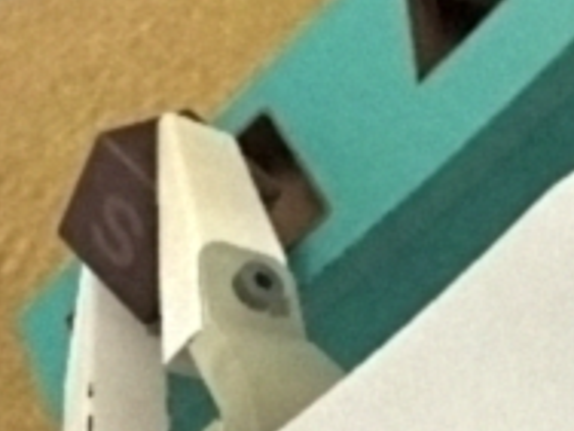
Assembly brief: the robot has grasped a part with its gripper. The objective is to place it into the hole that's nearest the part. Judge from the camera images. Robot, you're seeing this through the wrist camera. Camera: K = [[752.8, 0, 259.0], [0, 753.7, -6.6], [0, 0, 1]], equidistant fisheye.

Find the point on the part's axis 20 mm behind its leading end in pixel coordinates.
(155, 218)

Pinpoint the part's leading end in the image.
(209, 194)

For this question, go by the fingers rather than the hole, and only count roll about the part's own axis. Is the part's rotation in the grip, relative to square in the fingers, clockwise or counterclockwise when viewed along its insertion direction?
Counterclockwise

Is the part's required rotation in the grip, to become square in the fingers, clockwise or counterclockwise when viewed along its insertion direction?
Clockwise

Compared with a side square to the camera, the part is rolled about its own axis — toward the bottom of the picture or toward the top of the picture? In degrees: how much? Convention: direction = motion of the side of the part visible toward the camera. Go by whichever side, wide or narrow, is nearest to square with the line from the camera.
30° up

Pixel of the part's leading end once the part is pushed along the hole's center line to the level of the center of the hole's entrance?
(252, 201)

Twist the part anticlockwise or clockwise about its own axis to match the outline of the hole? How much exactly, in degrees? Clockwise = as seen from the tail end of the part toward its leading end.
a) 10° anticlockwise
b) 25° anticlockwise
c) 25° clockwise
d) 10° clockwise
d

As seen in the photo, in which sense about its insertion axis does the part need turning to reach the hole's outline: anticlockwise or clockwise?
clockwise

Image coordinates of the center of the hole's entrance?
(250, 200)

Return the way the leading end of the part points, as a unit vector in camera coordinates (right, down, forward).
[0.54, -0.05, 0.84]

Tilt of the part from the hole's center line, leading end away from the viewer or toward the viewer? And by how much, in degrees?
7° away

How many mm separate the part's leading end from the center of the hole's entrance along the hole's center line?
16.5 mm

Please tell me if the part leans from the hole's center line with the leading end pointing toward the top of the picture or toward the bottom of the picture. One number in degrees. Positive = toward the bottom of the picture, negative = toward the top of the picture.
-21

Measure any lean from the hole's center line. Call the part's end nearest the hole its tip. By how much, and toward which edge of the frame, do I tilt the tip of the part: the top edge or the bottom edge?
21° toward the bottom edge

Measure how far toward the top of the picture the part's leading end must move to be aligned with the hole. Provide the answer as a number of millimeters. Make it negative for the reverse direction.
0.4

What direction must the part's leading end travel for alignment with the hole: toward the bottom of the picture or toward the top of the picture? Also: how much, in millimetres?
0.4 mm up

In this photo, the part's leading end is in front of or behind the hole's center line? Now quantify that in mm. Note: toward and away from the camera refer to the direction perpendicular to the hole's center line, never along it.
0.6 mm in front
